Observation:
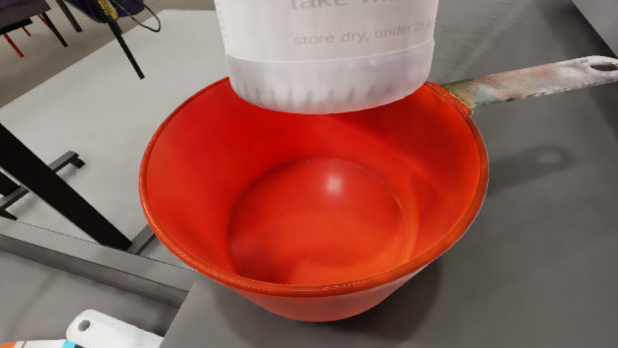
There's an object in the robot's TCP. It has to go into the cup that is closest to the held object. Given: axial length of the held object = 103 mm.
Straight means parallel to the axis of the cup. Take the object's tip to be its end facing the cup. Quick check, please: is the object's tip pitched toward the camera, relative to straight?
Yes

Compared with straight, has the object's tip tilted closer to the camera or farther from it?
Closer to the camera.

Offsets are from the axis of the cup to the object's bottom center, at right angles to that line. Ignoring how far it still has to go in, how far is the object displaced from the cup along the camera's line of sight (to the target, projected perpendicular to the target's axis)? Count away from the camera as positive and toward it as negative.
+9.4 mm

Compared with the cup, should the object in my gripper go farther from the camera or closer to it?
It should go closer to the camera.
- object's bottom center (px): (327, 83)
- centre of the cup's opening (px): (309, 132)
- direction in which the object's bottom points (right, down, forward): [0.07, 0.82, 0.57]
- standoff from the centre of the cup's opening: 9.7 mm
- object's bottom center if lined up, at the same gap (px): (306, 103)
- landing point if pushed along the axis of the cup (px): (328, 111)
